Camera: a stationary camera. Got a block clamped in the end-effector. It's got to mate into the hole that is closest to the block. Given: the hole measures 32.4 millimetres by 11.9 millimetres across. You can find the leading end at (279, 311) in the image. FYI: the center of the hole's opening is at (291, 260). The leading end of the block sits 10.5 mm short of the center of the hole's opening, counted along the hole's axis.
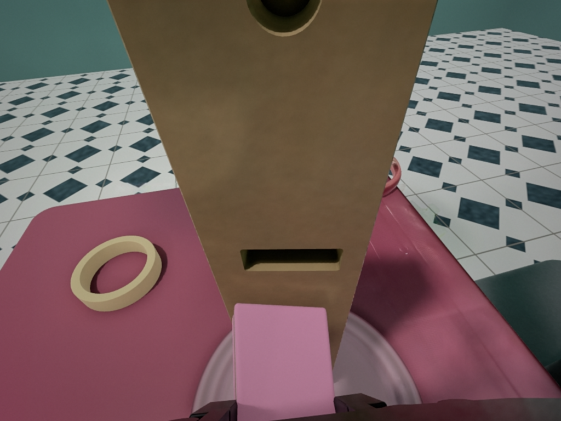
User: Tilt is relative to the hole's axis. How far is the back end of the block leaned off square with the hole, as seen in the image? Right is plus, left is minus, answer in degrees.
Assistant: 4°

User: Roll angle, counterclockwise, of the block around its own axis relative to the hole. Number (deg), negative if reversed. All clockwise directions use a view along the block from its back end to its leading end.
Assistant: -14

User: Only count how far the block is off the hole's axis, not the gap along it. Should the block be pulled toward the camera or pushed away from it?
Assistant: pulled

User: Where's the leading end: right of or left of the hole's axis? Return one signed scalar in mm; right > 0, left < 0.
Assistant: -4

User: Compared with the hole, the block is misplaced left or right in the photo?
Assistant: Left

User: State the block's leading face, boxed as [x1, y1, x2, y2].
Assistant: [232, 300, 326, 320]

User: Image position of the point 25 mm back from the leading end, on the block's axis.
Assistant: (283, 400)

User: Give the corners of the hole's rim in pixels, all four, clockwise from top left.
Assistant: (239, 249), (343, 248), (339, 270), (244, 271)

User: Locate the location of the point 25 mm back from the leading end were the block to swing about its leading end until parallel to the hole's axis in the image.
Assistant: (276, 401)

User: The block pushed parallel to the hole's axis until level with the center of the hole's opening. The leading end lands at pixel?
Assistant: (279, 283)
